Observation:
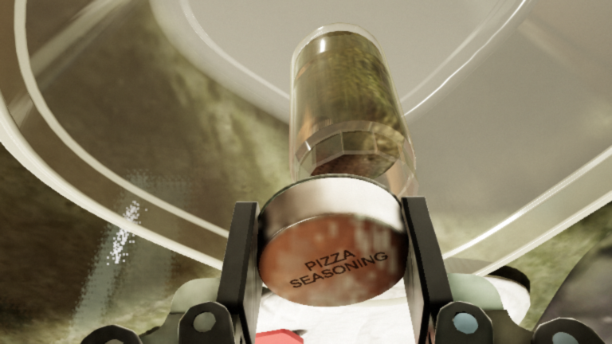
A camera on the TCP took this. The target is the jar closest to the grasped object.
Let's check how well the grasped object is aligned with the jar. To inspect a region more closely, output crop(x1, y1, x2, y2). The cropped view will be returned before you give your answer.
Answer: crop(190, 20, 500, 330)
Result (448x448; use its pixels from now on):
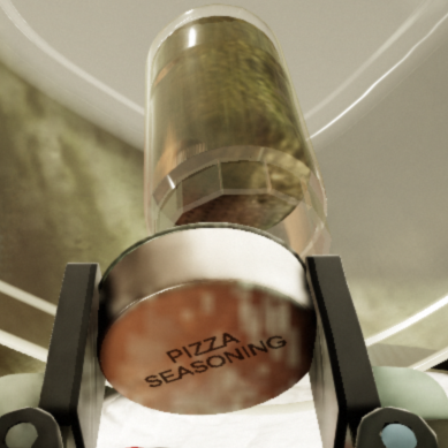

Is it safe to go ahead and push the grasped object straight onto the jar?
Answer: No. Move the grasped object 9.0 mm to the right and 4.2 mm toward the viewer. Then push it straight on.

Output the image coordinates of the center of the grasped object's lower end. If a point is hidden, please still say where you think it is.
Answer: x=203, y=299

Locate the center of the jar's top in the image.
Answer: x=242, y=257

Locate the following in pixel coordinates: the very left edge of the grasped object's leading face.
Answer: x=97, y=311

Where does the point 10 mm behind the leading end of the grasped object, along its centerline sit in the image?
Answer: x=207, y=337

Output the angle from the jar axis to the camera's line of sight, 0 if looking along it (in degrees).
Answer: 45°

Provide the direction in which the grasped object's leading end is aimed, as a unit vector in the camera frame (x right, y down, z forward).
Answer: [-0.04, -0.67, 0.74]

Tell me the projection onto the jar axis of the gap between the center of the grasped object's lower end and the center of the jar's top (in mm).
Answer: 6.7 mm

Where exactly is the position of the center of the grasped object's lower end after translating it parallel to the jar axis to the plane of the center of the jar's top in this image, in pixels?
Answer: x=201, y=276
